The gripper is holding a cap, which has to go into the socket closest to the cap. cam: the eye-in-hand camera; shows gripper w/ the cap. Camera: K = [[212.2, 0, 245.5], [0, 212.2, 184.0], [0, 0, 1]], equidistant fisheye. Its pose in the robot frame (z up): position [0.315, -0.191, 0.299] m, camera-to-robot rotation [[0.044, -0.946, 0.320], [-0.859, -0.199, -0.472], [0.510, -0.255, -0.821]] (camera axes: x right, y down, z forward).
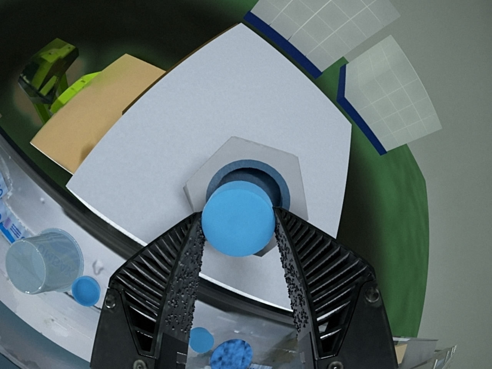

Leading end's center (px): [239, 214]
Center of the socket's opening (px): [247, 202]
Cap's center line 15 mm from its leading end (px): [237, 224]
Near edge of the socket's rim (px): [254, 168]
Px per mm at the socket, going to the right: 1.8
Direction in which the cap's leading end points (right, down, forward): [0.03, -0.16, 0.99]
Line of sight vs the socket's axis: 18°
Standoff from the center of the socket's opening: 13.0 mm
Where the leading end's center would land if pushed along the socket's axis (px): [241, 205]
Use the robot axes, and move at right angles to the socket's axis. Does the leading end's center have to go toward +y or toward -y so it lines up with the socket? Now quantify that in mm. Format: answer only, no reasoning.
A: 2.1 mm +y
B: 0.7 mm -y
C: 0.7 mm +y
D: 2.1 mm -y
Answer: D
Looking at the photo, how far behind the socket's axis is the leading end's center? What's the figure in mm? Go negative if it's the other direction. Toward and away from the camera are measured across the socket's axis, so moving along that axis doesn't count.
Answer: 2.7
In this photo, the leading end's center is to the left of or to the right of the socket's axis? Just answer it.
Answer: Left
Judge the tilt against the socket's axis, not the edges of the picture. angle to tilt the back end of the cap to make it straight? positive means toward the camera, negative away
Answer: -4°
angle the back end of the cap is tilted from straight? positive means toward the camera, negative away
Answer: +4°
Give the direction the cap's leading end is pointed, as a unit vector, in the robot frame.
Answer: [0.47, -0.46, -0.75]
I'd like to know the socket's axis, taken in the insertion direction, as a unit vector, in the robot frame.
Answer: [0.53, -0.46, -0.71]
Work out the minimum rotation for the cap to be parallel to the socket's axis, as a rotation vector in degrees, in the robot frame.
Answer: [-1, -4, 1]
